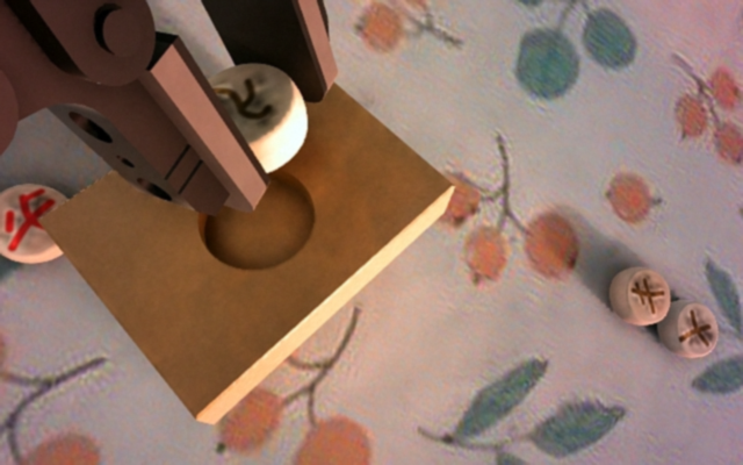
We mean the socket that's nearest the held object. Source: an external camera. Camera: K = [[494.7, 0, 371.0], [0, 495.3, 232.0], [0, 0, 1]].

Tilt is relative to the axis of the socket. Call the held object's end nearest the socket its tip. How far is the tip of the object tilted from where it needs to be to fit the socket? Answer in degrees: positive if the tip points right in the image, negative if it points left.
+9°
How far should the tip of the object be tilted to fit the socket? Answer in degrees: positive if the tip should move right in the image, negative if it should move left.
-9°
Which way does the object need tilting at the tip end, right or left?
Left
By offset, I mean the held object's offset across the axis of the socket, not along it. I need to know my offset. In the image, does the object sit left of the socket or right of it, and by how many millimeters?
Right of it, 5 mm
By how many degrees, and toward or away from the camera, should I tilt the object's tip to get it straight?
8 degrees, away from the camera.
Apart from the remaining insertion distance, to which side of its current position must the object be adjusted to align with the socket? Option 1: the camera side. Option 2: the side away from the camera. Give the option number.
1
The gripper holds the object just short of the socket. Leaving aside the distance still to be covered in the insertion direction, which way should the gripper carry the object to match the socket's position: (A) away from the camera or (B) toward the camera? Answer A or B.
B
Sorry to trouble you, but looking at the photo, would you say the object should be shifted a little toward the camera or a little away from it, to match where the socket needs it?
toward
